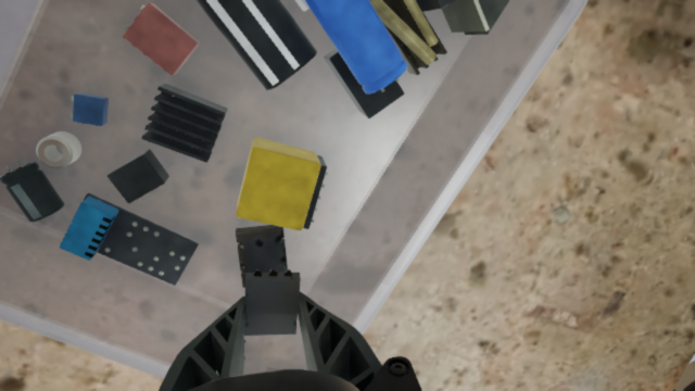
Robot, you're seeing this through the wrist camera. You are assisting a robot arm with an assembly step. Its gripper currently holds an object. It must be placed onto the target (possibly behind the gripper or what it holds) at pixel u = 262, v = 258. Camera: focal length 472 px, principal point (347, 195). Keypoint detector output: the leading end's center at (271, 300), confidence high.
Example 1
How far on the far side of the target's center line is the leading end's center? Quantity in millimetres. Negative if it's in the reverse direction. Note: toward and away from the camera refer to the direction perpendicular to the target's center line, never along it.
6.7
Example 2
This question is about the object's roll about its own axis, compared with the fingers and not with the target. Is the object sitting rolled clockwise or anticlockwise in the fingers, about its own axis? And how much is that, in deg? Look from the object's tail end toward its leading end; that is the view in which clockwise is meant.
clockwise, 6°
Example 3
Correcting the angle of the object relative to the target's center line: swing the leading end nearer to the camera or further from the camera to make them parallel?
further
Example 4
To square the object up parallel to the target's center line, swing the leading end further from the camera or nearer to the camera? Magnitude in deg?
further, 7°
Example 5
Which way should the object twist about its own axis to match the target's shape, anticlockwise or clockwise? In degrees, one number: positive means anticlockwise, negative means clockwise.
8
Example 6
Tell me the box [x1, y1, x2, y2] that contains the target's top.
[234, 227, 289, 288]
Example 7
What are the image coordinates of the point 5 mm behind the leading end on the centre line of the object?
(271, 308)
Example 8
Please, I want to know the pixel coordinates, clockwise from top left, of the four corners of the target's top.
(234, 232), (283, 227), (289, 282), (242, 288)
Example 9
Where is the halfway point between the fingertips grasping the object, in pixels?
(271, 298)
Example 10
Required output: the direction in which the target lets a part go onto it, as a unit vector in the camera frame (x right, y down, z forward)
[-0.16, -0.31, 0.94]
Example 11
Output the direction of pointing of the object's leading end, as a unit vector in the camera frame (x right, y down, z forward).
[-0.16, -0.43, 0.89]
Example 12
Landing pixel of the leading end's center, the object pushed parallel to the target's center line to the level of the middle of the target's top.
(271, 272)
